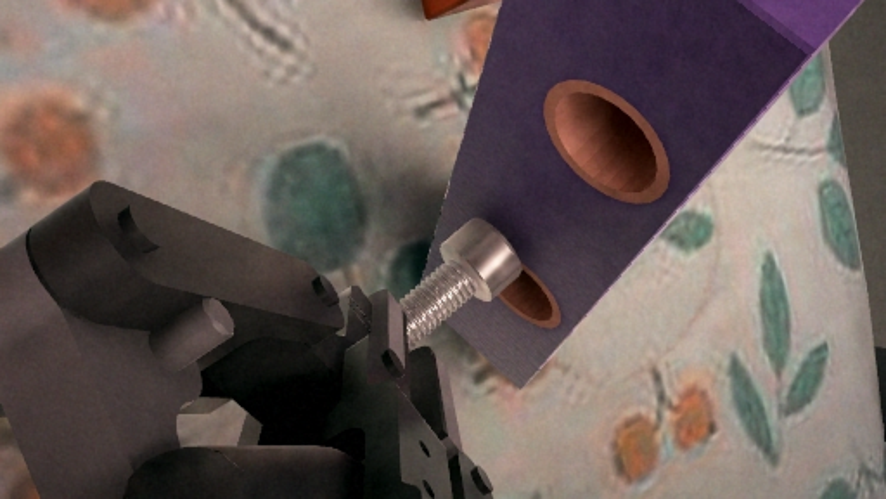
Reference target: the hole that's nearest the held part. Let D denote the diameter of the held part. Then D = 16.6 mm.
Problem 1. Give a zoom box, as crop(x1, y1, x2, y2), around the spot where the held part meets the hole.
crop(330, 20, 650, 340)
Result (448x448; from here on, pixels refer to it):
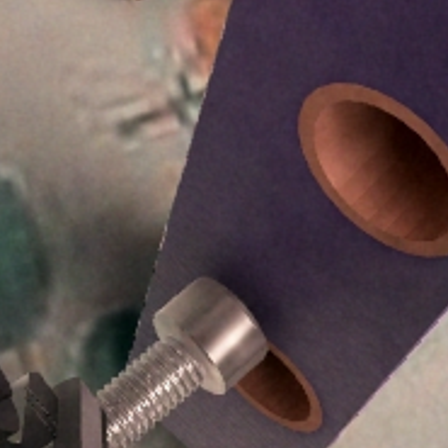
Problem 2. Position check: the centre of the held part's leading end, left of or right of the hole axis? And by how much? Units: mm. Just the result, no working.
10.6 mm left
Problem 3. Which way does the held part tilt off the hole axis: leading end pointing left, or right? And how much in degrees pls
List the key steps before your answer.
Leading end at [233, 315]
20 mm back along its center line: [142, 394]
If it were straight, that would be at [150, 399]
The difference has a component of 9.4 px left
At about 6.42 px/mm, that's 9.4 / 6.42 = 1.5 mm
Its back end leans asin(1.5 / 20) = 4° that way, so its leading end points right
Final answer: 4° right
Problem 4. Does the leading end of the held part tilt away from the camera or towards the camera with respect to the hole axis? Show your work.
If it were straight, the held part would be seen about 66° from end-on
It's seen about 72° from end-on
Its back end leans 72 - 66 = 6° away from the camera, so its leading end points towards the camera
Final answer: Towards
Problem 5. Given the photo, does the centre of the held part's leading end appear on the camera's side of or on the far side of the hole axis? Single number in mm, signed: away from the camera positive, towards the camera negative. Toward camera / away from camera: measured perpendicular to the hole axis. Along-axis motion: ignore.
-13.0
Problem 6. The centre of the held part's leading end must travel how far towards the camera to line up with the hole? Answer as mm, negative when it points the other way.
-13.0
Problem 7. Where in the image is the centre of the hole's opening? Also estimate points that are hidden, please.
[263, 377]
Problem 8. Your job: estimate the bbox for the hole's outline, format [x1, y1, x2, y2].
[216, 331, 311, 422]
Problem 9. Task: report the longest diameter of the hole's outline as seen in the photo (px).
122
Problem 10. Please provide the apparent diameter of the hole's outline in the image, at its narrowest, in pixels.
48
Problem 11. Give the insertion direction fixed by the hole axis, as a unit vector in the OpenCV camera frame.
[0.67, -0.65, 0.37]
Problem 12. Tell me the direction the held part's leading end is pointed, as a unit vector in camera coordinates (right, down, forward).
[0.74, -0.62, 0.27]
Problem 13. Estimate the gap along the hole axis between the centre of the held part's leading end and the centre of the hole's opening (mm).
1.4
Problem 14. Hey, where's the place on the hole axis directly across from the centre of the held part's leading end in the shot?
[257, 382]
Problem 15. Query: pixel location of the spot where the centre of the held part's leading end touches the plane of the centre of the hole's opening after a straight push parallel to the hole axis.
[239, 309]
